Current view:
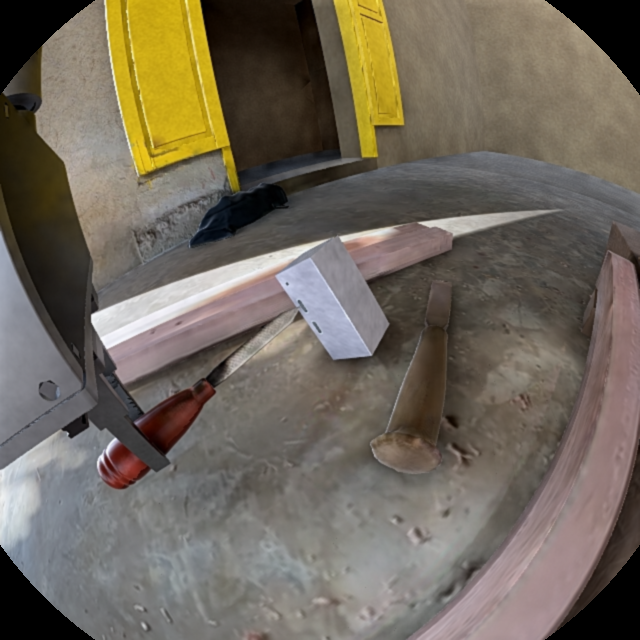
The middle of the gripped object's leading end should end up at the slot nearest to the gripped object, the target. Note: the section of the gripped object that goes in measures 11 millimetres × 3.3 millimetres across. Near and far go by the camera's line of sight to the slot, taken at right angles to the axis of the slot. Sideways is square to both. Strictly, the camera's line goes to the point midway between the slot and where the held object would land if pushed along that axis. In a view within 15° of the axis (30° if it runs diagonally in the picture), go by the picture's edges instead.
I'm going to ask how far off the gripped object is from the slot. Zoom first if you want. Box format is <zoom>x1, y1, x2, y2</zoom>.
<zoom>250, 250, 350, 350</zoom>
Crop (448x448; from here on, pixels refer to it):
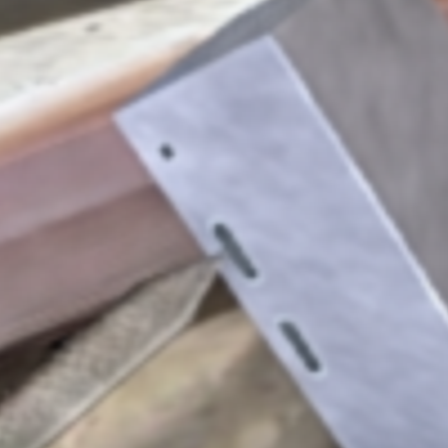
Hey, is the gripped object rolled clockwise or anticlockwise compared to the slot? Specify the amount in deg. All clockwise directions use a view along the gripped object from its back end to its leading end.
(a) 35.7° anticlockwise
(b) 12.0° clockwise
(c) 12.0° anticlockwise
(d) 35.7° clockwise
c
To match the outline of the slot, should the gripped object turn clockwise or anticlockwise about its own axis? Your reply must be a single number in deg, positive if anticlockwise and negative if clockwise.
-12.0
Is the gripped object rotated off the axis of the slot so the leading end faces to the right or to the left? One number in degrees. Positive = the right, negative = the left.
+5.7
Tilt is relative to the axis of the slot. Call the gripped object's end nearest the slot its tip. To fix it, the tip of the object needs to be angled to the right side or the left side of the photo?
It needs to be angled to the left side.
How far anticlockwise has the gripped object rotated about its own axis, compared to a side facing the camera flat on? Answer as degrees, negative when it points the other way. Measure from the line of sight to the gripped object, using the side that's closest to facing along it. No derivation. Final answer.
-2.8
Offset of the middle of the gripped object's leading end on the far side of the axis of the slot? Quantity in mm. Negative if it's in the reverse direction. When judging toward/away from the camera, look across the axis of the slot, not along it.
+1
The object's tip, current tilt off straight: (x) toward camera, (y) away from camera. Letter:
x
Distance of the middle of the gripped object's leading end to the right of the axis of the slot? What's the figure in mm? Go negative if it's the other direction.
-1
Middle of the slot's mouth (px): (235, 252)
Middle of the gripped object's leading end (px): (222, 256)
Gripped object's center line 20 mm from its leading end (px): (137, 327)
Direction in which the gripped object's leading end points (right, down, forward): [0.68, -0.61, 0.42]
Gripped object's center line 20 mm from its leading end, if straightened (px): (154, 326)
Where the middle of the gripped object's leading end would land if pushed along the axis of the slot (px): (227, 250)
